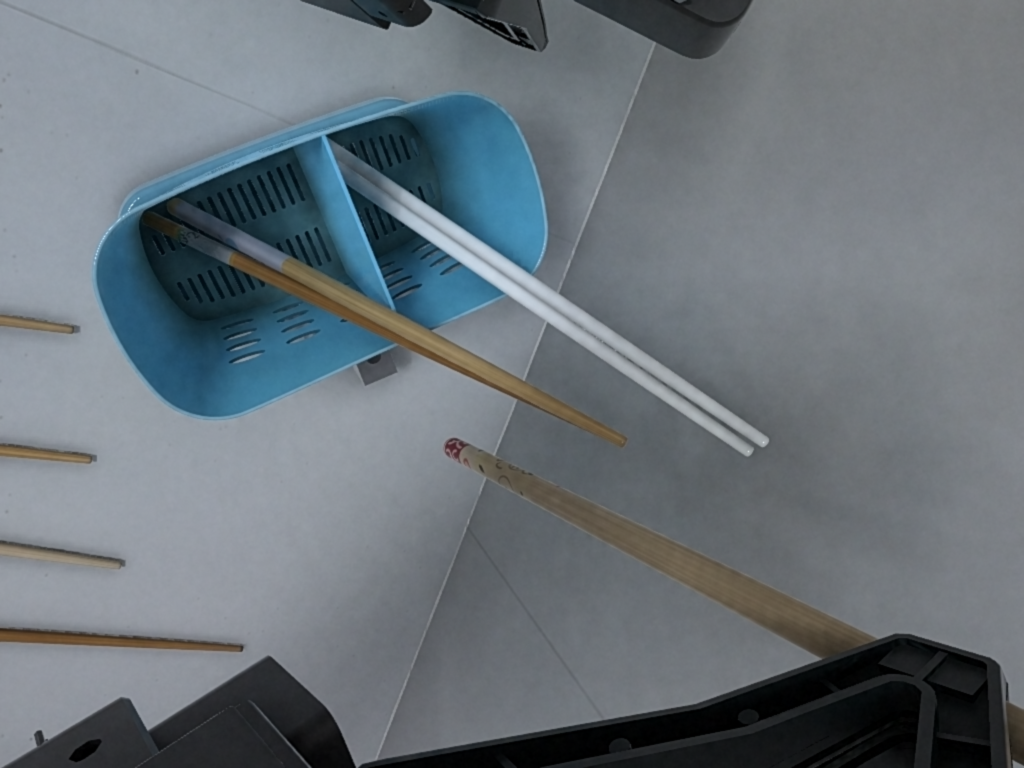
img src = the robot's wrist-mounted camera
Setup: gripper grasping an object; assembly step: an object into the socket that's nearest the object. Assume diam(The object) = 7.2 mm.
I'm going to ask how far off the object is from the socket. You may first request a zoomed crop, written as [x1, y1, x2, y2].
[250, 240, 550, 540]
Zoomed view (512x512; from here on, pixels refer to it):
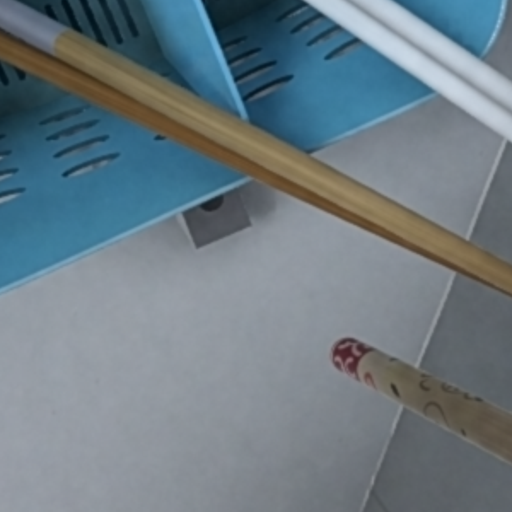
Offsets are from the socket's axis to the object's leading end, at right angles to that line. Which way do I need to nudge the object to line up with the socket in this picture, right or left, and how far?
Right, 6.2 mm
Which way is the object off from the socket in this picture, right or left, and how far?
Left, 6.2 mm
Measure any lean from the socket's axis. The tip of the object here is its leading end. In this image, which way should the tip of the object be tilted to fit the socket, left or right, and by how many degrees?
Right, 4 degrees
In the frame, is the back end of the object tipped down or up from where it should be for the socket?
up
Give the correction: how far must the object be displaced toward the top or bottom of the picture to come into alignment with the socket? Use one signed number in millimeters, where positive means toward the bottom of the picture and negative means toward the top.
+14.2 mm
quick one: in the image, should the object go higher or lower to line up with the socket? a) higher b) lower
b
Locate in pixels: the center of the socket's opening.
(210,198)
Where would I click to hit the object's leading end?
(344,353)
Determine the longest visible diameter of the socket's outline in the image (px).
27 px
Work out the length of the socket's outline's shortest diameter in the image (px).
25 px
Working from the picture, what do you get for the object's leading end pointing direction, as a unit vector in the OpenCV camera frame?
[-0.45, -0.12, 0.89]
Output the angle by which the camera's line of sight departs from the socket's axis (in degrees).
21°
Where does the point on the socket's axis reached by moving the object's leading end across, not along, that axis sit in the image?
(374,410)
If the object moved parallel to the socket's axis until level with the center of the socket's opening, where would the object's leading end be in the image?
(187,157)
